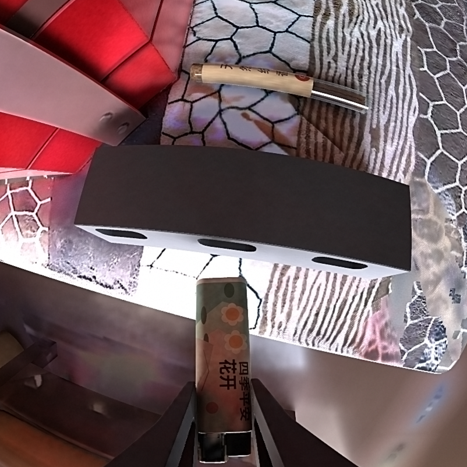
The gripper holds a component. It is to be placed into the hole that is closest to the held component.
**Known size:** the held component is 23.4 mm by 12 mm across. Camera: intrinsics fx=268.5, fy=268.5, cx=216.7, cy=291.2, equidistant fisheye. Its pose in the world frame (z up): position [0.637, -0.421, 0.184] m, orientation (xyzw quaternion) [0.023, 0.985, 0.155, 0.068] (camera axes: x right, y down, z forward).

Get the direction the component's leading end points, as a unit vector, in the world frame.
[0.05, -0.78, -0.63]
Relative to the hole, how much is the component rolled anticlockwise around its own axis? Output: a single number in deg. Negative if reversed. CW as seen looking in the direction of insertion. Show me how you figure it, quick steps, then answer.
Across its leading end, its midline runs from (196, 283) to (246, 281)
Matched to the hole, that would run from (196, 283) to (246, 280)
So it's rolled about 1° clockwise
Answer: -1
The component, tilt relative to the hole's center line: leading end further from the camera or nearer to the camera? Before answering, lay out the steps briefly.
If it were straight, the component would be seen about 86° from end-on
It's seen about 67° from end-on
Its tail end leans 86 - 67 = 19° nearer to the camera, so its leading end points further from the camera
Answer: Further
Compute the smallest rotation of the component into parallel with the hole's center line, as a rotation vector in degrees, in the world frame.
[-18, 7, -10]
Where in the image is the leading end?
(221, 282)
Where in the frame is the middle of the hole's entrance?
(227, 245)
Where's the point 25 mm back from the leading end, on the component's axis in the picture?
(222, 334)
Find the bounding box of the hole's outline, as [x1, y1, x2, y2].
[197, 238, 256, 251]
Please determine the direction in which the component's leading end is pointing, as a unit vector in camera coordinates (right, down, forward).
[-0.02, -0.93, 0.36]
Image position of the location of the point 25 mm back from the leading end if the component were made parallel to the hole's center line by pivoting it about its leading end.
(213, 334)
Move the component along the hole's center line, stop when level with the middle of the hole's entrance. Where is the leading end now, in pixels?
(227, 244)
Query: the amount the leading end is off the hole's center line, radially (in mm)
2.7
